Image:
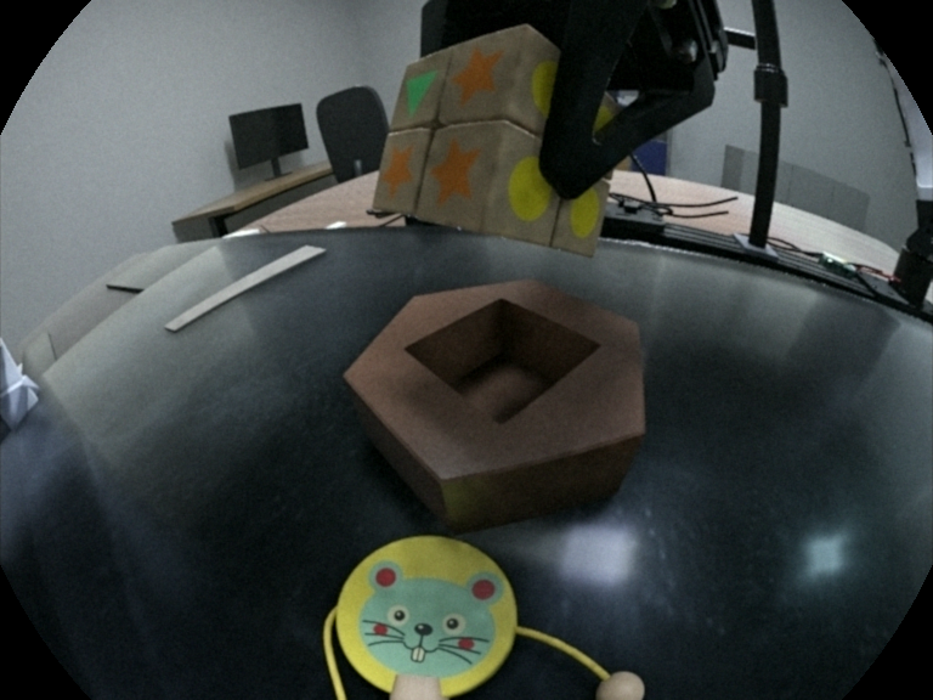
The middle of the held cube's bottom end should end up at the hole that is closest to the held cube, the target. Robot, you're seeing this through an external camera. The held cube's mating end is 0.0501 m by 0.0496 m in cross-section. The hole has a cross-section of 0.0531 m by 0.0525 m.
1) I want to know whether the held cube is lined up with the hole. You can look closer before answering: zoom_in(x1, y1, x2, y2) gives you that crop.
zoom_in(140, 0, 650, 510)
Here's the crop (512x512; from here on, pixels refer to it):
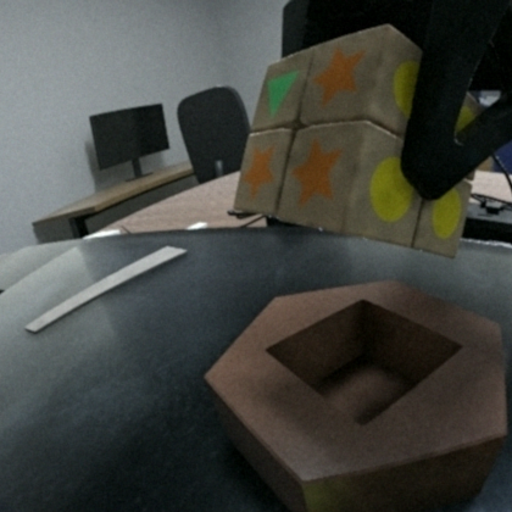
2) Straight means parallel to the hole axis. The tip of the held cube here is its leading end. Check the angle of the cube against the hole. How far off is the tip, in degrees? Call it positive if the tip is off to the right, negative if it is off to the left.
-16°
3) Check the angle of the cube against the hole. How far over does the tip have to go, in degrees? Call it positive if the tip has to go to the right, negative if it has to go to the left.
+16°
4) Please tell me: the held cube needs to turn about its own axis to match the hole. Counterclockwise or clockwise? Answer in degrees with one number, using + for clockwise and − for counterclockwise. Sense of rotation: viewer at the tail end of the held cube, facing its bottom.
0
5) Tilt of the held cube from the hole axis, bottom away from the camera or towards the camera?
Towards
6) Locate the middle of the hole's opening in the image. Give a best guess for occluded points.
(363, 347)
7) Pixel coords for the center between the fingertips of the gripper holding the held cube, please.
(341, 179)
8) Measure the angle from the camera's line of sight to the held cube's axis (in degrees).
90 degrees
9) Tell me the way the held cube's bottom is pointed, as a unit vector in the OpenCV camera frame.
[-0.22, 0.92, 0.33]
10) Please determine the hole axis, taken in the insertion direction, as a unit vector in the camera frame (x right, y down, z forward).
[0.08, 0.80, 0.60]
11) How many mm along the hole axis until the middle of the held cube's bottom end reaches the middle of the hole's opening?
43 mm
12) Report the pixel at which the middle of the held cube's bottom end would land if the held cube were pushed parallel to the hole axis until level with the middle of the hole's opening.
(350, 351)
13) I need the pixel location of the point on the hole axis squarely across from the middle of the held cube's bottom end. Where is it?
(359, 230)
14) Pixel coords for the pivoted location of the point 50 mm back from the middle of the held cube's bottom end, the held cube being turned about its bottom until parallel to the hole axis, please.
(330, 62)
